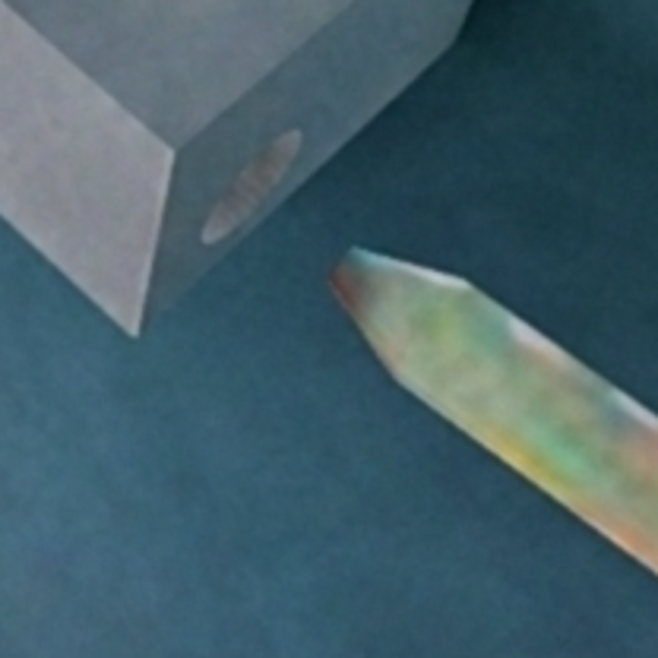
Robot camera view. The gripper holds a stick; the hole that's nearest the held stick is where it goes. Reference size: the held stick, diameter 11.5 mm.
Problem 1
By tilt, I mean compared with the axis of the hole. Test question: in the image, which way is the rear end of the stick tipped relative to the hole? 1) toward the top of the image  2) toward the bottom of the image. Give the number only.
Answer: 1
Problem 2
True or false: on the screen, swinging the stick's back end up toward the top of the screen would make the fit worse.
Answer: True
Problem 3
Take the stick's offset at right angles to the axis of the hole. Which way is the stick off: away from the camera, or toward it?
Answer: toward
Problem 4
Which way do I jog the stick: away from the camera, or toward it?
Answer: away
